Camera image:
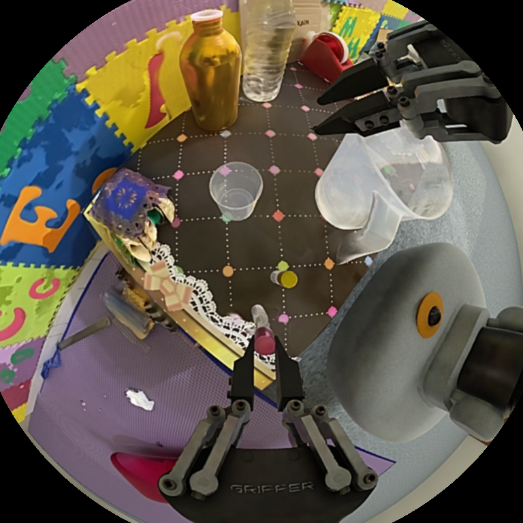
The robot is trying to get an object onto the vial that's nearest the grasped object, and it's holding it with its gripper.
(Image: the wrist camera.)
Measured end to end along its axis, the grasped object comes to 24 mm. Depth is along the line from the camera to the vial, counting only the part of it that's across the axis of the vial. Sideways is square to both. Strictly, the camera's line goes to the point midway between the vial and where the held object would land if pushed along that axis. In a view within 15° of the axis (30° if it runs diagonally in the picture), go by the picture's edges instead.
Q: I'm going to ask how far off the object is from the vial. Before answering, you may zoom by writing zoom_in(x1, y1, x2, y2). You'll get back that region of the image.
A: zoom_in(210, 280, 310, 380)
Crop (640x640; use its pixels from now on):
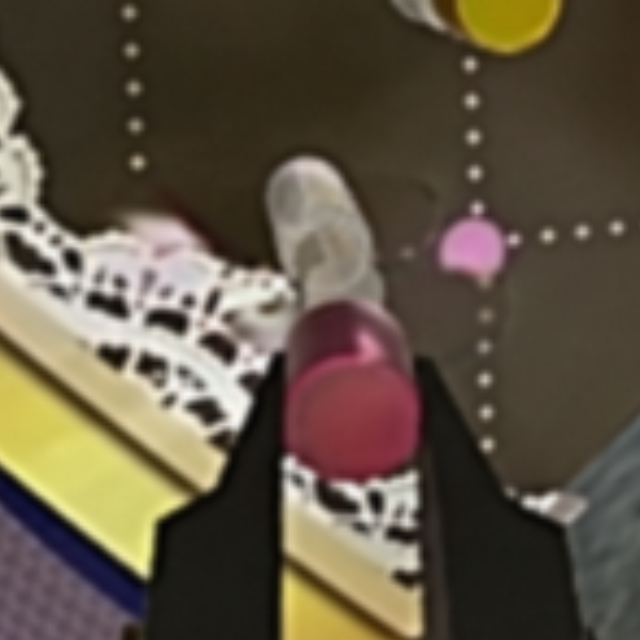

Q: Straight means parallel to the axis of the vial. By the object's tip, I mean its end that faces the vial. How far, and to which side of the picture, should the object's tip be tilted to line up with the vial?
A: 4° to the left
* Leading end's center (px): [343, 357]
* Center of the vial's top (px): [343, 294]
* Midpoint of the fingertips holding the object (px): [349, 359]
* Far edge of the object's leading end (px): [364, 411]
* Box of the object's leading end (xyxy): [280, 298, 406, 415]
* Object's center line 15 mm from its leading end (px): [348, 397]
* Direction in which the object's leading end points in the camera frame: [-0.03, 0.03, 1.00]
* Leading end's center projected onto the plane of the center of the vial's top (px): [322, 297]
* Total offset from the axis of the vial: 3.4 mm
